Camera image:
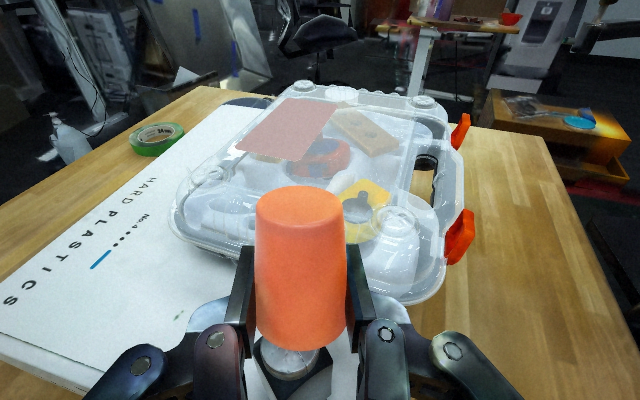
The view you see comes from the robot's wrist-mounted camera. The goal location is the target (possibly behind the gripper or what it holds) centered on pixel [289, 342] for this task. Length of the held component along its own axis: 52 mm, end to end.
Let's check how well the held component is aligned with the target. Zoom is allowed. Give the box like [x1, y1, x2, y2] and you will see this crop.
[180, 130, 440, 390]
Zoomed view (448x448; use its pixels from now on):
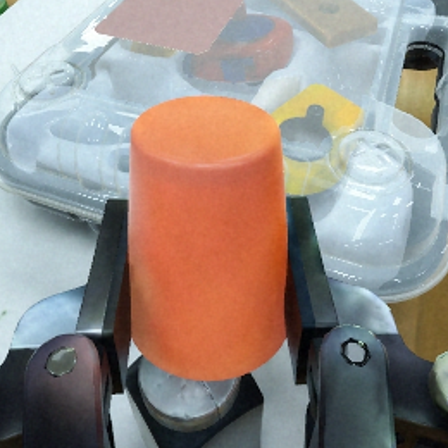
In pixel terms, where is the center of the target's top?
(188, 365)
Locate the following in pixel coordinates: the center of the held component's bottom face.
(209, 308)
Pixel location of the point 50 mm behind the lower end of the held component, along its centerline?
(206, 133)
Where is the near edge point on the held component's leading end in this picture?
(221, 383)
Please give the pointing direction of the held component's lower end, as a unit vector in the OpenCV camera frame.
[-0.01, 0.88, 0.47]
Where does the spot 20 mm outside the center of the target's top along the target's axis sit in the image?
(183, 335)
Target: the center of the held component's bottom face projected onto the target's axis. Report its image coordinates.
(179, 303)
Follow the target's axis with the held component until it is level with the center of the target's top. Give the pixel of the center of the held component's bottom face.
(213, 370)
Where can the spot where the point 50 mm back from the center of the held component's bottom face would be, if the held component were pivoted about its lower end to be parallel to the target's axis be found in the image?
(200, 172)
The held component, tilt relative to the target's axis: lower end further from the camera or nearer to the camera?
nearer
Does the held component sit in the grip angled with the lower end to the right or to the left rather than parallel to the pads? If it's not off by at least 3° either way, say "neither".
neither
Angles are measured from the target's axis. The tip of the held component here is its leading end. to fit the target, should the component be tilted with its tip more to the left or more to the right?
right
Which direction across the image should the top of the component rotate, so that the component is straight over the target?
Left
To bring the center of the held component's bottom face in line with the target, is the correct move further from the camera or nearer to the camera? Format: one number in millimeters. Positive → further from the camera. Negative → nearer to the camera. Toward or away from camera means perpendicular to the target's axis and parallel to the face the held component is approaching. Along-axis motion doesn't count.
+2.5
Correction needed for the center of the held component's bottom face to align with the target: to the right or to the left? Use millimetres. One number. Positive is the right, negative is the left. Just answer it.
-7.4
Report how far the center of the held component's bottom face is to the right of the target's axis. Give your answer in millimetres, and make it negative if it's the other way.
+7.4
